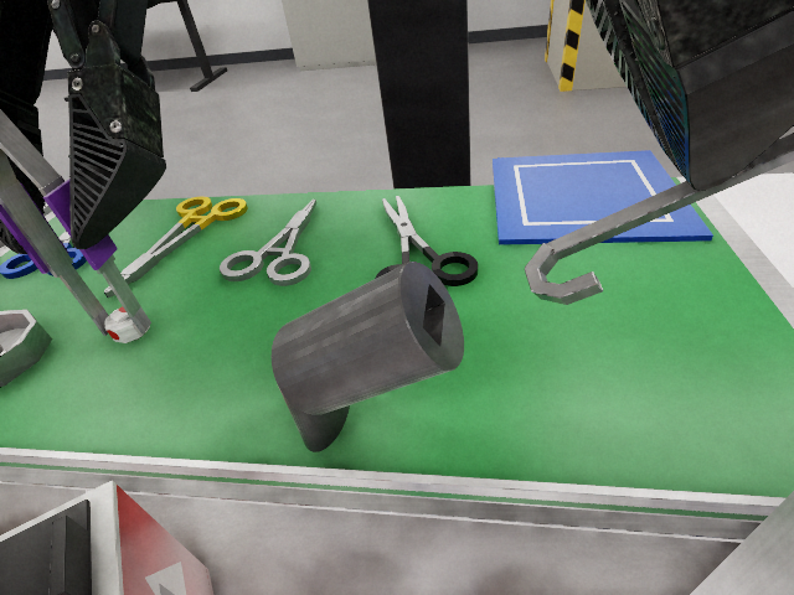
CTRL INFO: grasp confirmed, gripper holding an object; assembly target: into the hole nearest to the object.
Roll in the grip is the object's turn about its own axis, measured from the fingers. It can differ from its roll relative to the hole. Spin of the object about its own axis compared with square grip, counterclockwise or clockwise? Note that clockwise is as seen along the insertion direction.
counterclockwise
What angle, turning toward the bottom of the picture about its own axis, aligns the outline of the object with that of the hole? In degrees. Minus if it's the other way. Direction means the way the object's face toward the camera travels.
-26
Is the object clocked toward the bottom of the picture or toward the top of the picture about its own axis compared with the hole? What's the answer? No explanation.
down
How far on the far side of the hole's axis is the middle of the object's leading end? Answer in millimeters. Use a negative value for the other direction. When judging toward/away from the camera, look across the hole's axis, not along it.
+2.3
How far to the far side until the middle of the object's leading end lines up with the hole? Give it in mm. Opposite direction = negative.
-2.3
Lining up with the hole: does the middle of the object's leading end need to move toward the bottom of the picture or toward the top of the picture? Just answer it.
up
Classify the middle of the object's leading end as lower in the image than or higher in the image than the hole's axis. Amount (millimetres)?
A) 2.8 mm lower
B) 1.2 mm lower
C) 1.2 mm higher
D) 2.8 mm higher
A
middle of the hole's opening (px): (434, 314)
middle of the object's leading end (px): (531, 283)
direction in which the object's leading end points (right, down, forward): [-0.79, 0.37, 0.48]
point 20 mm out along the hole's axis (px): (488, 291)
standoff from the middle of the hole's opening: 32.2 mm
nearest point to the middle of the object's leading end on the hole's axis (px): (526, 275)
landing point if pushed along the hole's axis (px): (440, 320)
